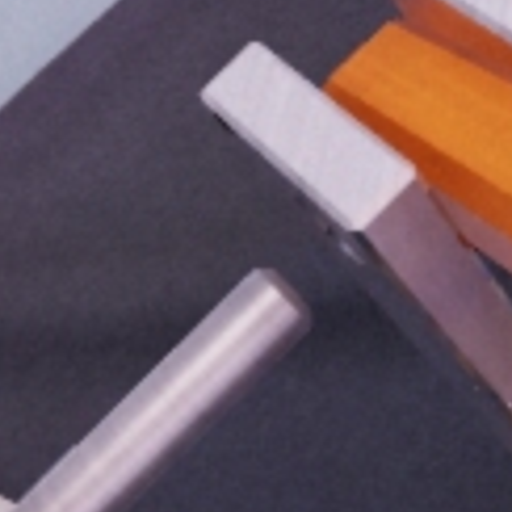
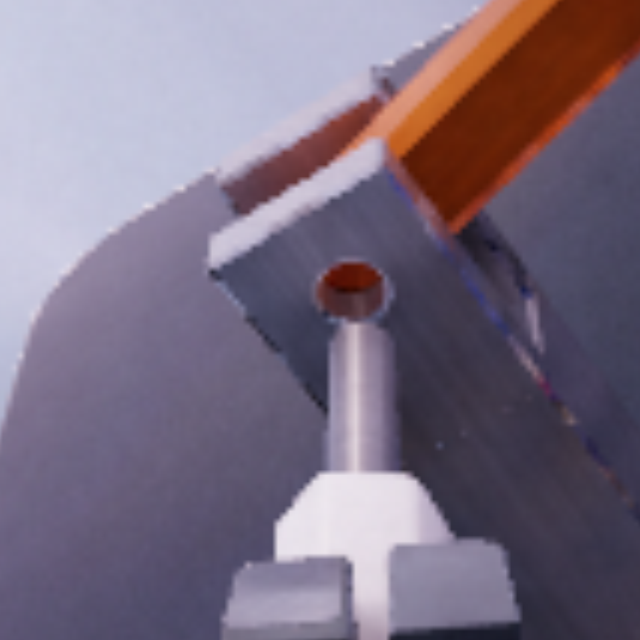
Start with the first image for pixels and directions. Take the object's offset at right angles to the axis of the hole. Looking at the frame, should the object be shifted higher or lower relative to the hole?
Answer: Higher
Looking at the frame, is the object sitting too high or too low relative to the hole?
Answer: Too low
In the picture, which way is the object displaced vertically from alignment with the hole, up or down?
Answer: Down
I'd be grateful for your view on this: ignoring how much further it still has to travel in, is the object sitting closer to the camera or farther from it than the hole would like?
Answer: farther
